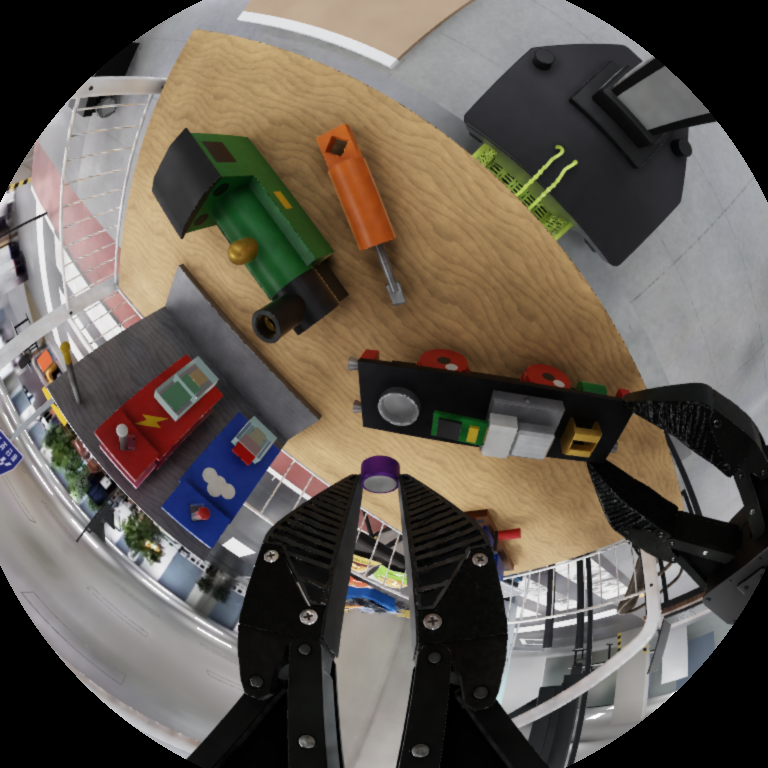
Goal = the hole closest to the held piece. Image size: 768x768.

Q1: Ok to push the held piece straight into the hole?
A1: Not yet. Swing the held piece's back end 17° to the left, pivoting on its leading end. Shift the held piece 2.5 mm to the left and 3.8 mm nearer to the camera. Then push it straight in.

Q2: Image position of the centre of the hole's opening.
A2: (397, 410)

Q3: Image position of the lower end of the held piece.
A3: (380, 466)

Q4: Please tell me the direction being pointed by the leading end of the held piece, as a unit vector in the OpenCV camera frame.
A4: [0.01, -0.63, 0.77]

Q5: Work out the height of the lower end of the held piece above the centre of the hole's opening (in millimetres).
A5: 36.2

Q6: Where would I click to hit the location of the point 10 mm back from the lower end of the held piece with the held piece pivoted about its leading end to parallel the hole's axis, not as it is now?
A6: (373, 482)

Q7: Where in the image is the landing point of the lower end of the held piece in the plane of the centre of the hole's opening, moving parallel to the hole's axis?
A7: (400, 416)

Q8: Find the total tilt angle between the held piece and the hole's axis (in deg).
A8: 17
